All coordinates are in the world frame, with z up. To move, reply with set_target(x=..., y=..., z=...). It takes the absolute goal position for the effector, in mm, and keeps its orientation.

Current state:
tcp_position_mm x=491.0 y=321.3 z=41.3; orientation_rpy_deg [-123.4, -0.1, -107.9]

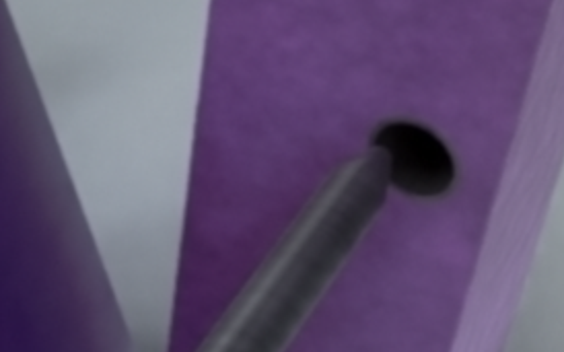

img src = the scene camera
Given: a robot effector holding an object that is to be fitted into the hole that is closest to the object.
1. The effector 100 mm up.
set_target(x=491.0, y=321.3, z=141.3)
